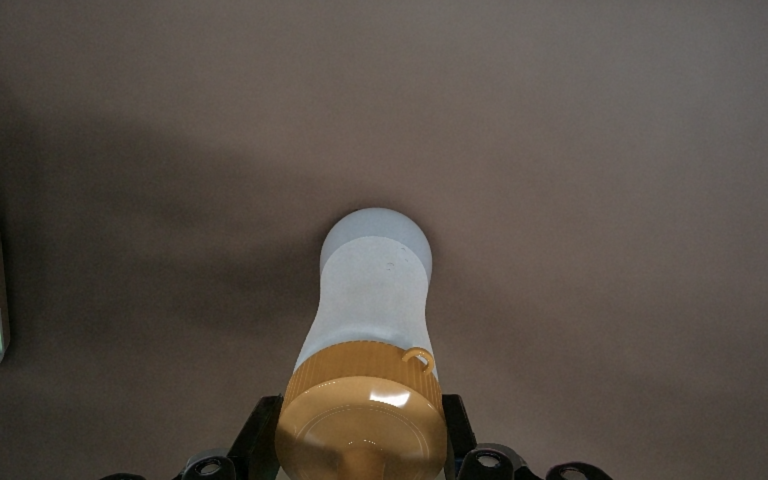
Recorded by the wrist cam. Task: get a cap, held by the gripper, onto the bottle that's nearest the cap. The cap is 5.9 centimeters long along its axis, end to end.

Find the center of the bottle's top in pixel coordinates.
[364, 398]

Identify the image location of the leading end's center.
[364, 405]

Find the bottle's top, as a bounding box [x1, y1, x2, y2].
[292, 334, 436, 455]

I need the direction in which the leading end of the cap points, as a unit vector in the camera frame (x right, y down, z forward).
[0.00, -0.38, 0.93]

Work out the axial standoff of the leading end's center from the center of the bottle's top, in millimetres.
4.2 mm

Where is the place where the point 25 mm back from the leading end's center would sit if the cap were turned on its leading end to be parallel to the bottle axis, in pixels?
[359, 463]

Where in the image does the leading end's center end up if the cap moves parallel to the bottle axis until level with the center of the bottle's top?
[364, 397]

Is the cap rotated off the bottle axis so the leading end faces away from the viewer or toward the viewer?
Toward
